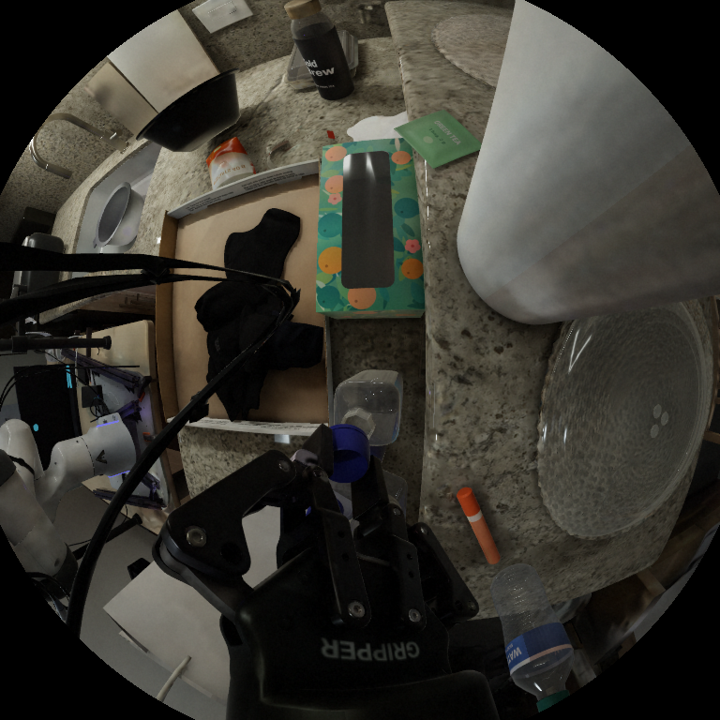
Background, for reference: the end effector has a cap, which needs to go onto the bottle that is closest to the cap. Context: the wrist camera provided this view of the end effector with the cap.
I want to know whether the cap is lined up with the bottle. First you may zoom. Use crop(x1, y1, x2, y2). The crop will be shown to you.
crop(300, 390, 410, 500)
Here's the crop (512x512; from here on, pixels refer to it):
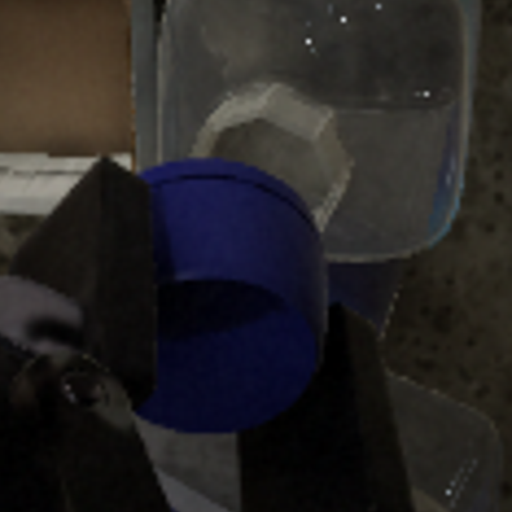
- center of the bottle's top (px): x=258, y=187
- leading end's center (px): x=202, y=254
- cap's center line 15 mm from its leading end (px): x=207, y=326
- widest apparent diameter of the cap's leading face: 240 px
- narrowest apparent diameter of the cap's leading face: 189 px
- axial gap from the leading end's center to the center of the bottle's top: 36.5 mm
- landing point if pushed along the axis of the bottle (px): x=256, y=174
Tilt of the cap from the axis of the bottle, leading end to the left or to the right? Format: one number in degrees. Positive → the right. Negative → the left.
-15
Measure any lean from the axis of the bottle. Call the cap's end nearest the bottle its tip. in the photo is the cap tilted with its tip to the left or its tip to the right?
left
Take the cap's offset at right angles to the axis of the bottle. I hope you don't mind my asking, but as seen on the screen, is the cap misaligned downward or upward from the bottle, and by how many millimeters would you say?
Upward, 2.1 mm
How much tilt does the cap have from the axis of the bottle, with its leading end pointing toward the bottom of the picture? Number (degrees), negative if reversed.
-16
